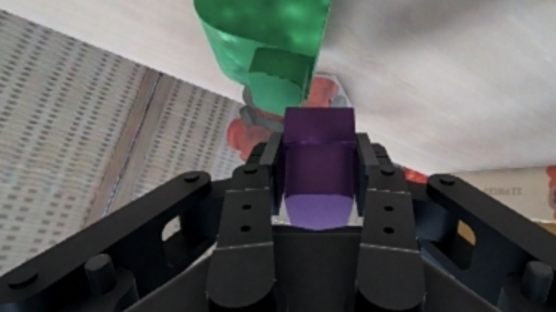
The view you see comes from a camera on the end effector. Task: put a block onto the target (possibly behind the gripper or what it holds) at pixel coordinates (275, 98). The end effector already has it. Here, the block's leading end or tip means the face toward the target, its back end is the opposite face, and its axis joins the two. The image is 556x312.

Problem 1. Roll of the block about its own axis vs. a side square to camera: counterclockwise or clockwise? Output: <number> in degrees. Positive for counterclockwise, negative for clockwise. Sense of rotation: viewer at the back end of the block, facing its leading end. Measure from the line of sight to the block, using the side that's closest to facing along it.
0
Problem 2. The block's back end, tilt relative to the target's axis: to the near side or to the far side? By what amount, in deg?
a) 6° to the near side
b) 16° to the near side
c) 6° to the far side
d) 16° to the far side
b
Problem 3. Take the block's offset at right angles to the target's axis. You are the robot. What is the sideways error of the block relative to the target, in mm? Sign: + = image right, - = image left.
+28 mm
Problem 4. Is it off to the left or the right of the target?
right
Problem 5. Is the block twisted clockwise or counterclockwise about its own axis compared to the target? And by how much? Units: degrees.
7° counterclockwise
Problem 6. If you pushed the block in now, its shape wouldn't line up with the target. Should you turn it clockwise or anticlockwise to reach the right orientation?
Turn it clockwise.
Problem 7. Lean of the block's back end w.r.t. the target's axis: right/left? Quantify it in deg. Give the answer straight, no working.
10° right
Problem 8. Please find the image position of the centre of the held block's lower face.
(319, 141)
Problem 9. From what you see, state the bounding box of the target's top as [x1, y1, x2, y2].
[246, 73, 302, 118]
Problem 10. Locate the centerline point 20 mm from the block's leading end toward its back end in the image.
(319, 177)
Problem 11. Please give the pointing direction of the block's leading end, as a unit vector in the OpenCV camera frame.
[0.01, -0.86, 0.51]
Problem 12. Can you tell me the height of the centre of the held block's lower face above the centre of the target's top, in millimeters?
18
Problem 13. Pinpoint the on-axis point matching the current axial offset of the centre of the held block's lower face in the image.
(266, 129)
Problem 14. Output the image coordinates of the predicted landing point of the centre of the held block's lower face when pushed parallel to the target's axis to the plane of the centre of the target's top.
(326, 110)
